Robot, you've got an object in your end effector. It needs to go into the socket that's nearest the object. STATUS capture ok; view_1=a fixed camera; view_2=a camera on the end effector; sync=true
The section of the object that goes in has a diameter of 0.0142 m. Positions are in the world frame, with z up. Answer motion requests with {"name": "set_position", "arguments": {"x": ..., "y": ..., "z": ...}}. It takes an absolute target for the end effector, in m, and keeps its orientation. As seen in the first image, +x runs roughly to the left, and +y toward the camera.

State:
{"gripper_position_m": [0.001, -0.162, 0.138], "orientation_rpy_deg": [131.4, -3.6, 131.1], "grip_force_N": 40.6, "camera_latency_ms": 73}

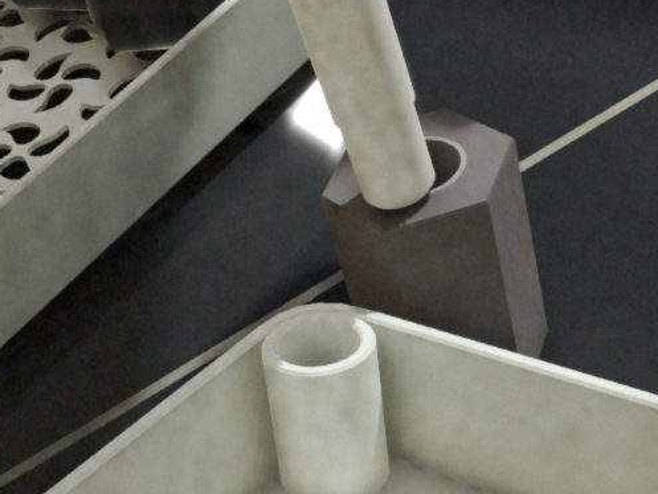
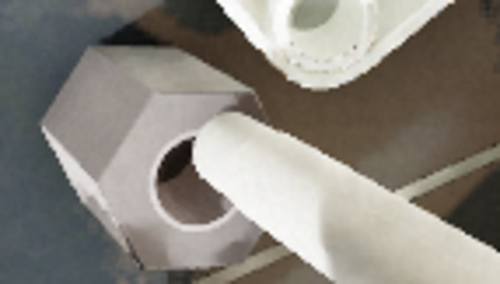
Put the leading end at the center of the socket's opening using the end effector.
{"name": "set_position", "arguments": {"x": -0.003, "y": -0.168, "z": 0.137}}
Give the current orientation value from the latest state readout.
[131.4, -3.6, 131.1]
